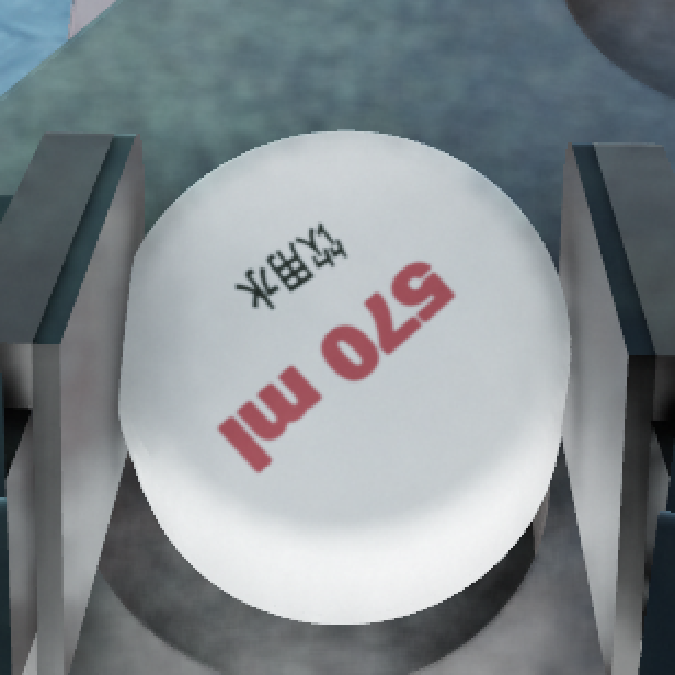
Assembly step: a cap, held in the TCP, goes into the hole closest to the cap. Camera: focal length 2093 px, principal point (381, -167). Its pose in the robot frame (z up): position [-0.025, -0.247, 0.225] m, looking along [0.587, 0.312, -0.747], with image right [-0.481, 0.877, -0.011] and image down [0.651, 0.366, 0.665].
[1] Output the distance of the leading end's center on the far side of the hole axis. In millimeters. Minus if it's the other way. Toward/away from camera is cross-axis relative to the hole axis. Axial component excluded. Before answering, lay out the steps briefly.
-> Leading end at (347, 415), hole at (314, 464)
Gap along the axis ≈ 5.7 mm
Pushed straight in, it lands at (343, 456)
Its miss has a component of 11.3 px away from the camera
Scale that way ≈ 11.36 px/mm
Offset = 11.3 / 11.36 = 1.0 mm
Answer: +1.0
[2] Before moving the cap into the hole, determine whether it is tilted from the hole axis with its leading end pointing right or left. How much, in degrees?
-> 5 degrees right
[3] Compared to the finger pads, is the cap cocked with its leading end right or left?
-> right
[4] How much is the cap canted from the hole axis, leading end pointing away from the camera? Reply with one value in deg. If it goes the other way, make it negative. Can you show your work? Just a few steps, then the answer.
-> Leading end at (347, 415)
10 mm back along its center line: (341, 366)
If it were straight, that would be at (355, 338)
The difference has a component of 26.4 px toward the camera
At about 11.63 px/mm, that's 26.4 / 11.63 = 2.3 mm
Its rear end leans asin(2.3 / 10) = 13° that way, so its leading end points away from the camera
Answer: +13
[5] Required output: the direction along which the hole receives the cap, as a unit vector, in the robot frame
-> [0.91, 0.42, 0.00]
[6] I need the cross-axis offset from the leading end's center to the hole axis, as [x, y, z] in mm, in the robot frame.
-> [0.9, -2.0, 0.9]
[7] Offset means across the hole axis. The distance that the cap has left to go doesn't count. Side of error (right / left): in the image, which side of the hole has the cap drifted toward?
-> Right
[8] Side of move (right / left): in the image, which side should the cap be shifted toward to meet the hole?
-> Left
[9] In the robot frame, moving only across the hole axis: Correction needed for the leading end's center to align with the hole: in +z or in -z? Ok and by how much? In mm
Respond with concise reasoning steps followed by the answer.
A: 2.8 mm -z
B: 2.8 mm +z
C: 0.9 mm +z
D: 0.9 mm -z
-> Move right ≈ -2.2 mm, along [-0.42, 0.91, 0.05]
Move away from the camera ≈ -1.0 mm, along [-0.02, 0.05, -1.00]
z: -2.2 × 0.05 + -1.0 × -1.0 = 0.9 mm
Answer: C
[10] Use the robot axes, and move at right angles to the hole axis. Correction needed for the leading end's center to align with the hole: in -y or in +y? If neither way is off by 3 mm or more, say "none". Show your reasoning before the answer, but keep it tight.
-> Move right ≈ -2.2 mm, along [-0.42, 0.91, 0.05]
Move away from the camera ≈ -1.0 mm, along [-0.02, 0.05, -1.00]
y: -2.2 × 0.91 + -1.0 × 0.05 = -2.1 mm
Answer: none
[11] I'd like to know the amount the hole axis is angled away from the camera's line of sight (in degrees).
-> 32
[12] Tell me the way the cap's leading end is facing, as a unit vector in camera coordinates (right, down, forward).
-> [0.03, 0.58, 0.81]
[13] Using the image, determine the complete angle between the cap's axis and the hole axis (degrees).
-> 14
